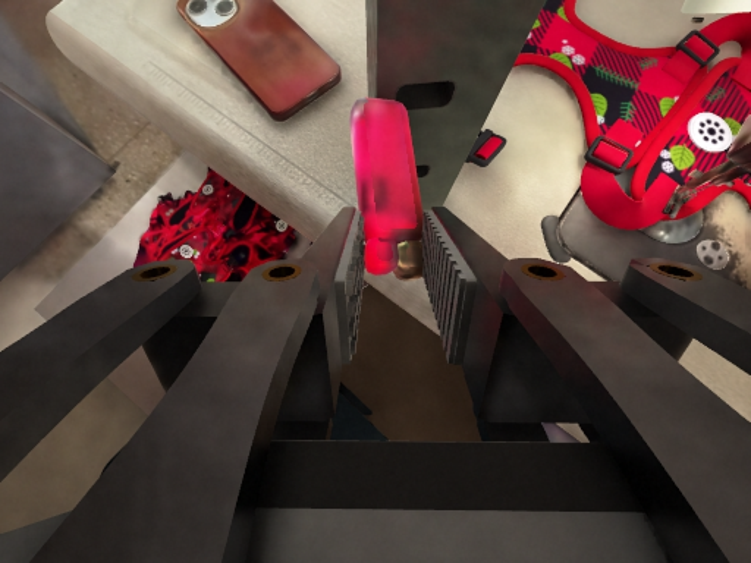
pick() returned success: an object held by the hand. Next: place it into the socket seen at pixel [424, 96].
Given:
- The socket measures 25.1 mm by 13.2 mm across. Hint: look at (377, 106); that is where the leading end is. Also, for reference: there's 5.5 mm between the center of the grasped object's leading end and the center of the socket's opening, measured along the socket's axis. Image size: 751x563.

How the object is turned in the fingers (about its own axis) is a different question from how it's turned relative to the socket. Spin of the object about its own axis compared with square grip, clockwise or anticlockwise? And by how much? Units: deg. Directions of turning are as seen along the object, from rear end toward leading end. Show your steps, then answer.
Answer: Across its leading end, its midline runs from (353, 104) to (399, 108)
Square in the fingers, that would run from (353, 108) to (400, 103)
So it's rolled about 14° clockwise
Answer: 14° clockwise
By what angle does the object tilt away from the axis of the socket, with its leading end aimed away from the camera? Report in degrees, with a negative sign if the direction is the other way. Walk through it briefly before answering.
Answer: If it were straight, the object would be seen about 47° from end-on
It's seen about 47° from end-on
Its rear end leans 47 - 47 = 0°
Answer: 0
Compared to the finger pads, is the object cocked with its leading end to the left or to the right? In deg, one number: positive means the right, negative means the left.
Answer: -6
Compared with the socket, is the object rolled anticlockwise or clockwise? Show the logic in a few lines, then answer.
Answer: Across its leading end, its midline runs from (353, 104) to (399, 108)
Matched to the socket, that would run from (353, 108) to (400, 104)
So it's rolled about 13° clockwise
Answer: Clockwise
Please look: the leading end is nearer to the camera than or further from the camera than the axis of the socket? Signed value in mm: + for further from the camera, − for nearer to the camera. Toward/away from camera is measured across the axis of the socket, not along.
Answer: -7.3
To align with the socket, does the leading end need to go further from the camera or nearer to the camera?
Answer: Further
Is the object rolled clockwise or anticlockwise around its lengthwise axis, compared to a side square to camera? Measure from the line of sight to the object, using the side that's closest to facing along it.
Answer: Clockwise
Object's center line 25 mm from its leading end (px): (383, 159)
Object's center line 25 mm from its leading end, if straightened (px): (384, 158)
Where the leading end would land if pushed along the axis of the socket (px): (375, 95)
